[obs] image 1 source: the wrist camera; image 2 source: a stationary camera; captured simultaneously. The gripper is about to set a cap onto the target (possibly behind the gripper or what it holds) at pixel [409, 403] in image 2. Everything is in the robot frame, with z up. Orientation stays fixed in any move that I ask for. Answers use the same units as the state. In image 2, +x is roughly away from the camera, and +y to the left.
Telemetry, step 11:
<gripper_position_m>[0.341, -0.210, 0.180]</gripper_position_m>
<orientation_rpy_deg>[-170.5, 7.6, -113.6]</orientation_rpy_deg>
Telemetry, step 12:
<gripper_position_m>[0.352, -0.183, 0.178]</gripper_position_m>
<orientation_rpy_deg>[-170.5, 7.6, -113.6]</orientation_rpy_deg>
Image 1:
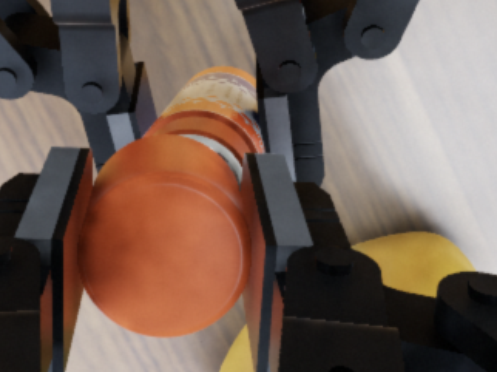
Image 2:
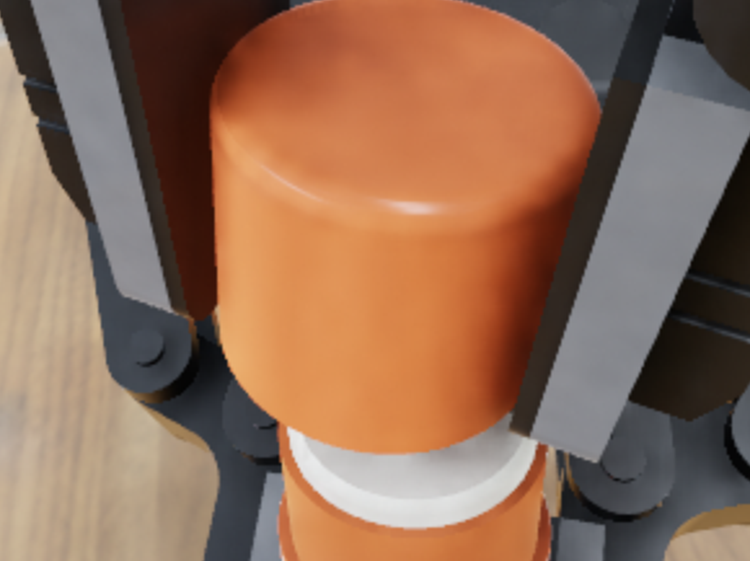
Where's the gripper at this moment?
[0.352, -0.183, 0.178]

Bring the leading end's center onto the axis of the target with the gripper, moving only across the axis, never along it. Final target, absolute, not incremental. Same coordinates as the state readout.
[0.351, -0.185, 0.178]

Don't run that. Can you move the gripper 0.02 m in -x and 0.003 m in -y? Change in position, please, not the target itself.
[-0.020, -0.003, 0.000]

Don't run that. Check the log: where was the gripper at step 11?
[0.341, -0.210, 0.180]
